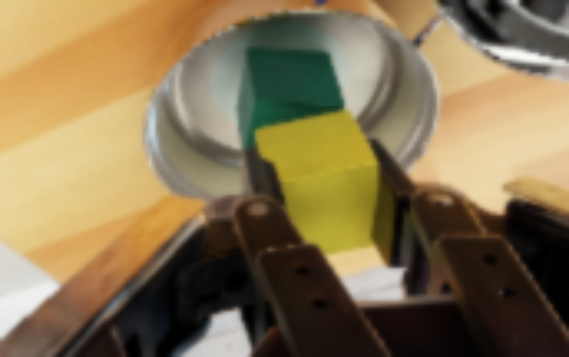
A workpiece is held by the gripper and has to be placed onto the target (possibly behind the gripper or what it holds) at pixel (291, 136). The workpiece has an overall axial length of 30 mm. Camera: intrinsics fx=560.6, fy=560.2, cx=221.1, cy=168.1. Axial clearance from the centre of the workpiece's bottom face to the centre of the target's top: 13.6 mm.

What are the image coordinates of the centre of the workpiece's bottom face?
(307, 157)
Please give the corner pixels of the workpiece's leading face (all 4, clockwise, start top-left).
(253, 128), (349, 107), (356, 184), (269, 202)
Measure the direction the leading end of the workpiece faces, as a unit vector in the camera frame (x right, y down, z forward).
[-0.07, -0.56, 0.83]
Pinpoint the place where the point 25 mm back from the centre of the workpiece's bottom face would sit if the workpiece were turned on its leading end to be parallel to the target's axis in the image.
(321, 221)
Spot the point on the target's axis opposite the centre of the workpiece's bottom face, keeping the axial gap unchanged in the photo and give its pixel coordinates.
(298, 166)
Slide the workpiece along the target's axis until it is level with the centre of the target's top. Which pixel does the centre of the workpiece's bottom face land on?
(300, 128)
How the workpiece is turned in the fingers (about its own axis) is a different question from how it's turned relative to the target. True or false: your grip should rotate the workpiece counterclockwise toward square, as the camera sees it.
False
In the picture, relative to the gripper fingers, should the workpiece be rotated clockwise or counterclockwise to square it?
It should be rotated clockwise.
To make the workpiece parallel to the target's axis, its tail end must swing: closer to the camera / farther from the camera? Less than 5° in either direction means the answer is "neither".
Farther
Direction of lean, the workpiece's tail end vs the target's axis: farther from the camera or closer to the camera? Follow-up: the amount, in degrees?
Closer, 13°
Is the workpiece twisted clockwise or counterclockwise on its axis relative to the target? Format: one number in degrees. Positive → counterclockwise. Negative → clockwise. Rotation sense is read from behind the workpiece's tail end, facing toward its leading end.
+17
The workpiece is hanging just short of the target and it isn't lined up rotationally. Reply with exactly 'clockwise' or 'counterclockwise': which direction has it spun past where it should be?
counterclockwise
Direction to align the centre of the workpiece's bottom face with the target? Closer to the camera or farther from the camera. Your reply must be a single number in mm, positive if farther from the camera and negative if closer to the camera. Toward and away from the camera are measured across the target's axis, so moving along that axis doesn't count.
+3.3
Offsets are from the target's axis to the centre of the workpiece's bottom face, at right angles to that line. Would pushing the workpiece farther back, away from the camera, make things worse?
No
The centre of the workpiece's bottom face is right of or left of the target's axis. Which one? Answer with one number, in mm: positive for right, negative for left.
+3.5
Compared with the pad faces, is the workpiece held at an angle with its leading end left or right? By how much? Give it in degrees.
Left, 1°
